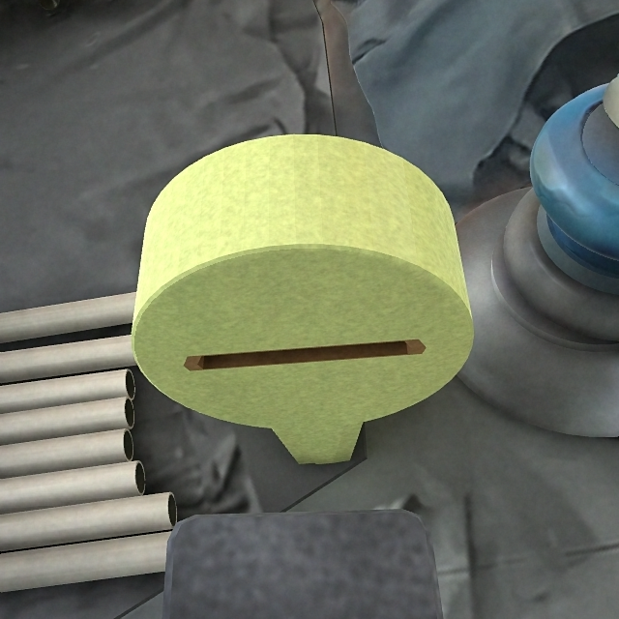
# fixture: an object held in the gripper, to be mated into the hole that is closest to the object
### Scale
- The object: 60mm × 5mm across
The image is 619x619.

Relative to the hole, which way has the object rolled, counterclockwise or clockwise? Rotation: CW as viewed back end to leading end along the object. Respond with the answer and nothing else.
clockwise

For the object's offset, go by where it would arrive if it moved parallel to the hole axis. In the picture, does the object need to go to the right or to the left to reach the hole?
It needs to go to the right.

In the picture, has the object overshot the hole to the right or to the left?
It has overshot to the left.

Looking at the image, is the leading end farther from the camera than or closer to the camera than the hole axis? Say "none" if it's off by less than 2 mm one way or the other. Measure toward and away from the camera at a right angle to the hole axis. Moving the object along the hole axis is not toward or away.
closer

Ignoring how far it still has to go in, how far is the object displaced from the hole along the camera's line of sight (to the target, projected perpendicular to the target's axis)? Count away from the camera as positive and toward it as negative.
-15 mm

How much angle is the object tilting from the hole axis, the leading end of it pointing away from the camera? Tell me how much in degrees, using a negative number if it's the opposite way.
0
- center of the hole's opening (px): [303, 355]
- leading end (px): [299, 511]
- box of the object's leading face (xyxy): [179, 505, 417, 517]
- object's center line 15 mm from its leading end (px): [302, 577]
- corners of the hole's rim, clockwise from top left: [195, 356], [411, 340], [411, 353], [200, 369]
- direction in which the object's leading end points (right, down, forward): [-0.04, -0.81, 0.58]
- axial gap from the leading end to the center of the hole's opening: 52 mm
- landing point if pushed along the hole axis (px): [295, 326]
